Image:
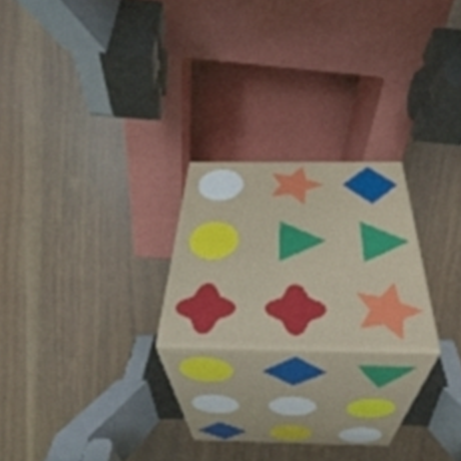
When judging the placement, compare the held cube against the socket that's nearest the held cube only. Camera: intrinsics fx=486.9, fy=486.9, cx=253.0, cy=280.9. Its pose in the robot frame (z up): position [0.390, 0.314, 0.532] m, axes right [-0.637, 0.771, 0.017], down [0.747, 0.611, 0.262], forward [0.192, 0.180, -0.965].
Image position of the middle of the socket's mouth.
(272, 160)
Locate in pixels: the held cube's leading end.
(291, 232)
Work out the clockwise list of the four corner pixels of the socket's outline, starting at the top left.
(181, 57), (385, 77), (341, 239), (181, 227)
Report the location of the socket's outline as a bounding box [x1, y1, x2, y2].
[181, 57, 385, 239]
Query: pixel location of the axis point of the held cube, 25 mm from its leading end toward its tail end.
(292, 298)
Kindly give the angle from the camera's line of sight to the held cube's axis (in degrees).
48
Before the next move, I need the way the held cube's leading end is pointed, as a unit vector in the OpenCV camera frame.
[0.05, -0.80, 0.59]
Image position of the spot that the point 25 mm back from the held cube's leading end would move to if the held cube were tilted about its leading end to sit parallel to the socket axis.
(297, 286)
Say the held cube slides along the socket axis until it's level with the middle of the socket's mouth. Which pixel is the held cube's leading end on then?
(288, 197)
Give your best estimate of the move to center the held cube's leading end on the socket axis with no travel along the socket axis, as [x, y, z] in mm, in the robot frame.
[-5.8, -12.4, 6.0]
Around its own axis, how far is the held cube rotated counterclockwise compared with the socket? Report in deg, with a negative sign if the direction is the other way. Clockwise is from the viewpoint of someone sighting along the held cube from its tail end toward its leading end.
8
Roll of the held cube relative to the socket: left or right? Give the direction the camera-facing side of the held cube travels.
Left
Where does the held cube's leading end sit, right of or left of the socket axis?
Right
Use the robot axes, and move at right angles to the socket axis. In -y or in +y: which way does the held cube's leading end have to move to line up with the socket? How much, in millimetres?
12.4 mm -y
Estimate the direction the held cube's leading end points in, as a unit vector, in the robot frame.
[-0.52, -0.35, -0.78]
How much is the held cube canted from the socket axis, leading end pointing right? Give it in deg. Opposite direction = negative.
4
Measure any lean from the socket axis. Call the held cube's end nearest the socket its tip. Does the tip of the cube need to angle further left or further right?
Further left
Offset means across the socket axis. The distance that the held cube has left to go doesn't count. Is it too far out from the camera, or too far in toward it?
Too far out from the camera, 14.3 mm.
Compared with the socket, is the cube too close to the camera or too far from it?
Too far
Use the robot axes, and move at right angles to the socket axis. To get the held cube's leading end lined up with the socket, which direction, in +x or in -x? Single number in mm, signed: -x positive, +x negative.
5.8
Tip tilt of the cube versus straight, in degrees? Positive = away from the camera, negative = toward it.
-12°
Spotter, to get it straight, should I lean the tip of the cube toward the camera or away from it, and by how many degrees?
Away from the camera, 12°
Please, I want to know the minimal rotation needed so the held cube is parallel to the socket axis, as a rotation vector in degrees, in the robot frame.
[6, -11, 1]
